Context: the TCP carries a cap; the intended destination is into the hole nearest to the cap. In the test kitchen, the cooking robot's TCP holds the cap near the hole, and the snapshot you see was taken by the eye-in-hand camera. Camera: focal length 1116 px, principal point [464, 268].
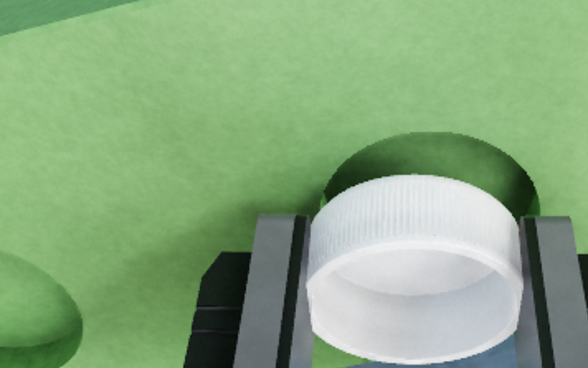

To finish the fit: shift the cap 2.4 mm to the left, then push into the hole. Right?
Not yet. That move goes the wrong way. Swing the cap's rear end 11 deg toward the viewer, pivoting on its leading end. Move the cap 2.4 mm to the right. Then guide it straight in.
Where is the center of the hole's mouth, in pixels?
[430, 218]
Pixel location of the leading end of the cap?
[414, 233]
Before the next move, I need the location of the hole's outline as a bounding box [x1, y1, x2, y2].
[320, 131, 540, 295]
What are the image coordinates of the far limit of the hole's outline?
[430, 295]
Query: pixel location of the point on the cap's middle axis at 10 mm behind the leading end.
[414, 289]
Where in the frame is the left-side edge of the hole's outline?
[319, 219]
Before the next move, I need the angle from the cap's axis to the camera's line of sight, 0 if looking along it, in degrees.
54 deg
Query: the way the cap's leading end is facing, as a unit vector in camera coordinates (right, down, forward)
[-0.03, -0.83, 0.56]
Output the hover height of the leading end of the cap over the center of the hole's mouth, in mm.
3.0 mm
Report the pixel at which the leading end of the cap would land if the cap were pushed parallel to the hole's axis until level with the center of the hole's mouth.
[414, 220]
